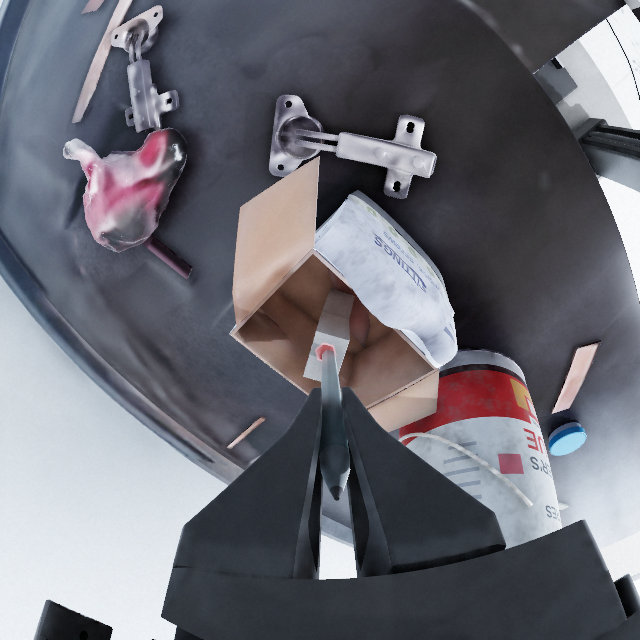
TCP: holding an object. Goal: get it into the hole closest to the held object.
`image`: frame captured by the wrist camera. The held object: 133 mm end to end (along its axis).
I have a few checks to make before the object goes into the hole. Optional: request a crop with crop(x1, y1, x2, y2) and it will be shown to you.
crop(280, 310, 380, 410)
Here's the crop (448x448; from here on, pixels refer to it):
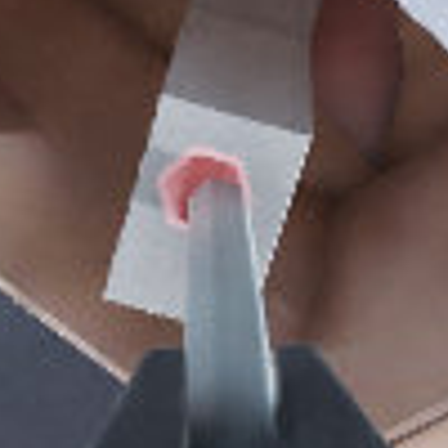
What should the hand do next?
Swing the object's tail end 3° left and 9° away from the camera, pivoting on its leading end. Shift the object 2.2 mm left and 1.3 mm towards the camera. Then slide it straight in.
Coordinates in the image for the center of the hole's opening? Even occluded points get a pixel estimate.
(205, 192)
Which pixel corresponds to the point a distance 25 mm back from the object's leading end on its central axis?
(221, 256)
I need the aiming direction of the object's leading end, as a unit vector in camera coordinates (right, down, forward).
[0.01, -0.13, 0.99]
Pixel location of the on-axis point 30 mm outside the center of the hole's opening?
(189, 285)
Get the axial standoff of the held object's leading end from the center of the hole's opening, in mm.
1.3
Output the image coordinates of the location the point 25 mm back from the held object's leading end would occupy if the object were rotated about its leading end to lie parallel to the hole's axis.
(207, 284)
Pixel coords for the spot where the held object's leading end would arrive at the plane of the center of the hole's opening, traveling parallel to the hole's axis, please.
(219, 203)
